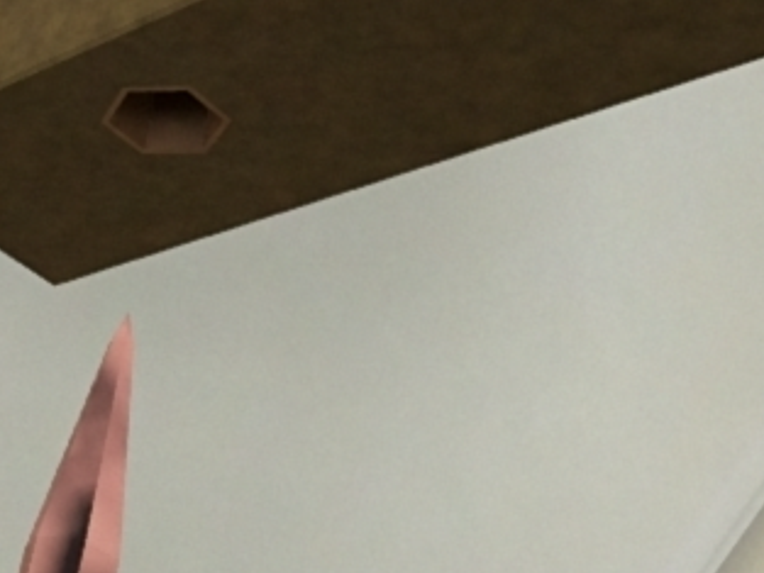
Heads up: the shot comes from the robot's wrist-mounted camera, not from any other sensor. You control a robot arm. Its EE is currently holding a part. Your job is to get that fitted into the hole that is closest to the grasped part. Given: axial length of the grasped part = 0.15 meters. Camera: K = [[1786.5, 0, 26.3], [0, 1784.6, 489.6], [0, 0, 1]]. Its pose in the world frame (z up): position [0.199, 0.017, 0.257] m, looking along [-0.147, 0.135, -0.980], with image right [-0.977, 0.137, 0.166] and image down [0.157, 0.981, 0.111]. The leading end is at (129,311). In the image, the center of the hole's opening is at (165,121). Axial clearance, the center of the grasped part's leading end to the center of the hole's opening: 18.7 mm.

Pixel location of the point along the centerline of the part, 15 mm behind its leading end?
(86,491)

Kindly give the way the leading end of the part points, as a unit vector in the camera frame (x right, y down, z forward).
[0.23, -0.91, 0.35]

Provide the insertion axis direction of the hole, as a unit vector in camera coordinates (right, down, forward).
[0.17, -0.91, 0.37]

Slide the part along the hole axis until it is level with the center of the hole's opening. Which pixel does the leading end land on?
(164,105)

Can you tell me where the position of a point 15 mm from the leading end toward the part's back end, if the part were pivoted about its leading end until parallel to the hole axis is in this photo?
(98,492)

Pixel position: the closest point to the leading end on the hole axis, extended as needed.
(130,325)

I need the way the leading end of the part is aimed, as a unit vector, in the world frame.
[-0.42, -0.81, -0.41]

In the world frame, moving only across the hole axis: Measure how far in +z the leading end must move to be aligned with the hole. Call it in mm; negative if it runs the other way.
-1.8

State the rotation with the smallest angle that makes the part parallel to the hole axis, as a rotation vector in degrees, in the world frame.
[1, -2, 3]

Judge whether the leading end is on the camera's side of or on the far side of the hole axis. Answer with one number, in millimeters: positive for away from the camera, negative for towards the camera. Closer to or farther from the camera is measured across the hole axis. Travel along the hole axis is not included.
-2.1

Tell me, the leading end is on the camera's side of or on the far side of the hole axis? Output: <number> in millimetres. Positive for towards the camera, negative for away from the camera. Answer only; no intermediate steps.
2.1

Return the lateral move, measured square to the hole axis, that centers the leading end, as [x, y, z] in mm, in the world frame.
[-0.4, 1.1, -1.8]

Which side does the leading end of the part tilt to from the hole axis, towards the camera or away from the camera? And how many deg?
Towards, 1 degree

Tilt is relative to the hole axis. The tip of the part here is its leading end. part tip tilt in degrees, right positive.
3

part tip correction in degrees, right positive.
-3
